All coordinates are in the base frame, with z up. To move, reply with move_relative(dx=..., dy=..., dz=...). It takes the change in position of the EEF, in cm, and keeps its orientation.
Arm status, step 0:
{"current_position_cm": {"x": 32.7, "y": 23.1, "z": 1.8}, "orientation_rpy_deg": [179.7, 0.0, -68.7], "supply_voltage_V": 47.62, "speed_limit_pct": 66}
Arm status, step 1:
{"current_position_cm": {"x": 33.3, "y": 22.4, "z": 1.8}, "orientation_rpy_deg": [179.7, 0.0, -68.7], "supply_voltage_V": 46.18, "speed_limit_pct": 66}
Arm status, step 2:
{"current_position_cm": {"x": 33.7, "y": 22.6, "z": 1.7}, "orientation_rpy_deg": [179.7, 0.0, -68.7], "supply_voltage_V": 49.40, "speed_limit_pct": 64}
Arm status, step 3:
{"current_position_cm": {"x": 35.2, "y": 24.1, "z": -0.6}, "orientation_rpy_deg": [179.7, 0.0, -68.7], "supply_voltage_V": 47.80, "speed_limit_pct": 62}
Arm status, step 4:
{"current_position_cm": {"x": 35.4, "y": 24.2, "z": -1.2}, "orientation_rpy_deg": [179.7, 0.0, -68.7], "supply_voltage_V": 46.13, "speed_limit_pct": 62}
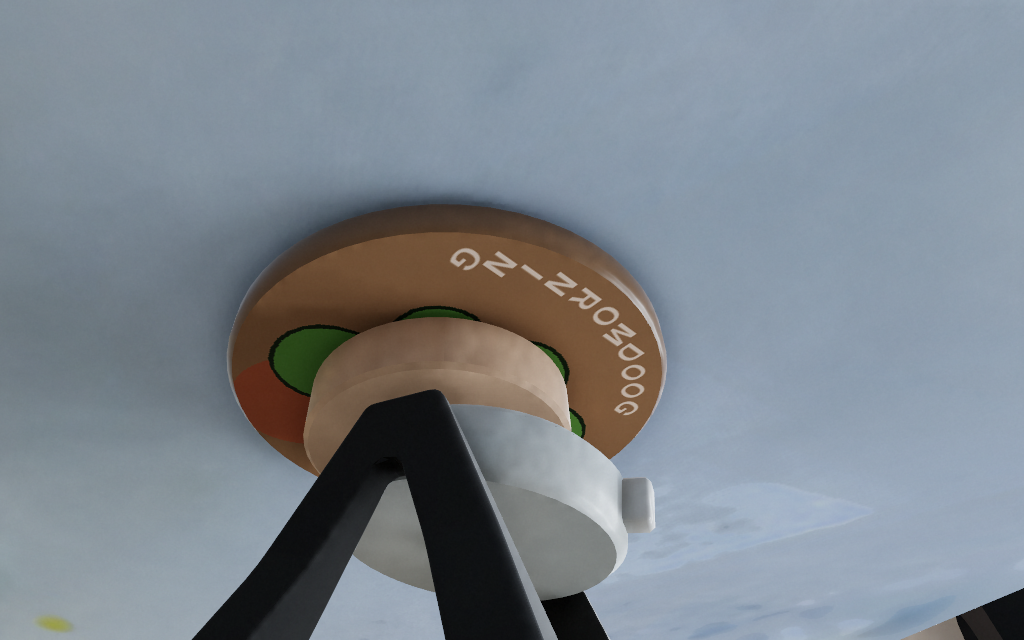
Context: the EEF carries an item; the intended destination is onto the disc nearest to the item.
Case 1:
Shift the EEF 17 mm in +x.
move_relative(dx=1.7, dy=0.0, dz=0.0)

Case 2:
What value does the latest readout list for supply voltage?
46.13 V

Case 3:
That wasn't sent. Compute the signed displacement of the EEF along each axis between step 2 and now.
{"x": 1.7, "y": 1.6, "z": -2.9}

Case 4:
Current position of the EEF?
{"x": 35.4, "y": 24.2, "z": -1.2}

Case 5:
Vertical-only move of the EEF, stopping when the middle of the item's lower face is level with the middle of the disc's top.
move_relative(dx=0.0, dy=0.0, dz=-0.9)
